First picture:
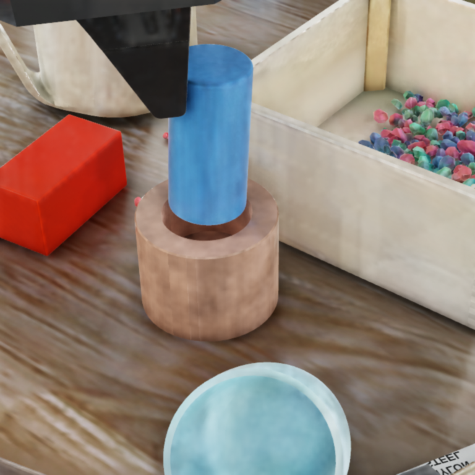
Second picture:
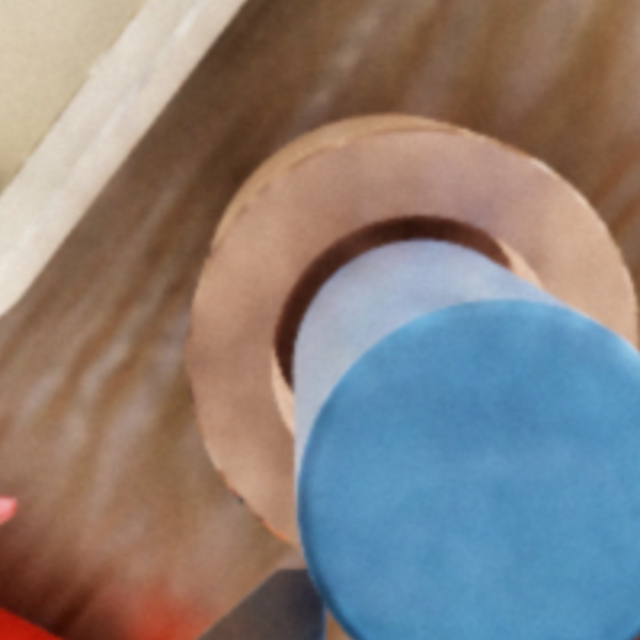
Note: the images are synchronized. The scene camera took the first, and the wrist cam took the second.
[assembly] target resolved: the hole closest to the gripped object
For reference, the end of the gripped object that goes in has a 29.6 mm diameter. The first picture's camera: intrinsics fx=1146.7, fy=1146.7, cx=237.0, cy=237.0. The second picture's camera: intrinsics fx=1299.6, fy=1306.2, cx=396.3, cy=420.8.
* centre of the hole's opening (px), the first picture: [206, 212]
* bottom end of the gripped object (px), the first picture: [207, 202]
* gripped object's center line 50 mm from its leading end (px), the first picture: [211, 88]
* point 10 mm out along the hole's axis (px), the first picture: [205, 191]
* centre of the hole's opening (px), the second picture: [417, 362]
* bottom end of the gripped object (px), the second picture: [420, 367]
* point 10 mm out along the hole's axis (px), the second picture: [426, 382]
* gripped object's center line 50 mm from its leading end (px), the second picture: [484, 469]
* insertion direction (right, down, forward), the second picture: [-0.09, -0.26, 0.96]
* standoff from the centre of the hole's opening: 0.4 cm
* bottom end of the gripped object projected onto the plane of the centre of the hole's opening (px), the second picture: [416, 359]
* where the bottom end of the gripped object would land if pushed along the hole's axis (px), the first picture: [207, 211]
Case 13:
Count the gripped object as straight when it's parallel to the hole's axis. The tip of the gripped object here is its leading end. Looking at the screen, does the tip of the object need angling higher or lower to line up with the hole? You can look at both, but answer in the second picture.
Higher
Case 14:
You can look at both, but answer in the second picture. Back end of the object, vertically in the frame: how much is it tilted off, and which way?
3°, up
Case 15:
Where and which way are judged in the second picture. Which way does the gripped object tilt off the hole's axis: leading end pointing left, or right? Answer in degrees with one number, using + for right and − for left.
0
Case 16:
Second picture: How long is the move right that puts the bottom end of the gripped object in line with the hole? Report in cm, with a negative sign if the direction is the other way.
0.0
